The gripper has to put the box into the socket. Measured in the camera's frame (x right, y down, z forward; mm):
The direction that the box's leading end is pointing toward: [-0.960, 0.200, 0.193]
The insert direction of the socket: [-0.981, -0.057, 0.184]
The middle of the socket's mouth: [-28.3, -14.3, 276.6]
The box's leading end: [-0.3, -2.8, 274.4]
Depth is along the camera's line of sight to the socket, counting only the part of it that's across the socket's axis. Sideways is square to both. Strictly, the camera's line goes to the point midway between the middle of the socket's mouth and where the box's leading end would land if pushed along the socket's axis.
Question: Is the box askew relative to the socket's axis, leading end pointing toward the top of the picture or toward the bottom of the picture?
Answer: Down
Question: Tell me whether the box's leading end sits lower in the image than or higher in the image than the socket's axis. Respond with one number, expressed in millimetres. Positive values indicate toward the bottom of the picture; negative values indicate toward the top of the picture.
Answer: 10
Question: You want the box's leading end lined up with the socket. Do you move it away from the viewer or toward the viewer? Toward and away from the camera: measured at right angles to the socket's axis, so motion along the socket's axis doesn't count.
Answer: Toward
